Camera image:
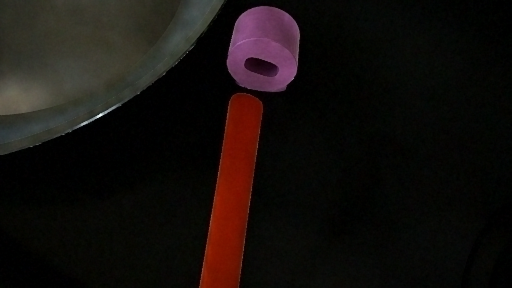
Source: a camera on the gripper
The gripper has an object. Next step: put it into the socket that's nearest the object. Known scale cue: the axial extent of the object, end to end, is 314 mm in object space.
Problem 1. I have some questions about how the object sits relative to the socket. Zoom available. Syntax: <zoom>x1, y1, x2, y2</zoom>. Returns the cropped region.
<zoom>180, 40, 340, 200</zoom>
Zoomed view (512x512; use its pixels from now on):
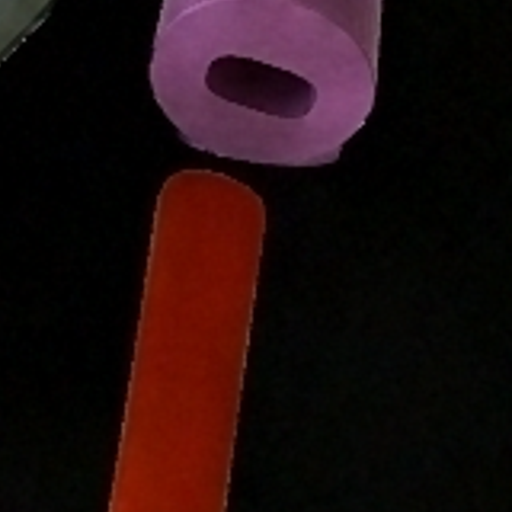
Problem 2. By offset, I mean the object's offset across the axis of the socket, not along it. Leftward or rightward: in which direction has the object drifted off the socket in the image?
Leftward
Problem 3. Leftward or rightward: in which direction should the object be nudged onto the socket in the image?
Rightward
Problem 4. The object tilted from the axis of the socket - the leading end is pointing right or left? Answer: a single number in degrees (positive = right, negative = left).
-1
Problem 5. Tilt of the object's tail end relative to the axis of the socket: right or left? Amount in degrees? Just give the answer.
right, 1°
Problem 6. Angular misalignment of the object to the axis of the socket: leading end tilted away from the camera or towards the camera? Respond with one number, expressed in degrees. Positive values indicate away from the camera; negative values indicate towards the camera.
-1
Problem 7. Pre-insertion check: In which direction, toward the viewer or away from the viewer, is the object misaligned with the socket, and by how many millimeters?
Away from the viewer, 7 mm
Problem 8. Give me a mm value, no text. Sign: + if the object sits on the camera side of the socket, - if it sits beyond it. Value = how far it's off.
-7
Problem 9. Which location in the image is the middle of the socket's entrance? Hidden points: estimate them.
[261, 87]
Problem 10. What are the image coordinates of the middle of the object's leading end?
[215, 181]
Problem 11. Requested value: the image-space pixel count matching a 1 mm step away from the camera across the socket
4.7
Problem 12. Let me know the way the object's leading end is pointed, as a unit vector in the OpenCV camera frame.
[0.10, -0.85, 0.52]
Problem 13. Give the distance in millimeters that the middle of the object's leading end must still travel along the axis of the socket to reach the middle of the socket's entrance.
14 mm
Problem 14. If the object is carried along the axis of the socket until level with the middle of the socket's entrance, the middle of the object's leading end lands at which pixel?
[227, 113]
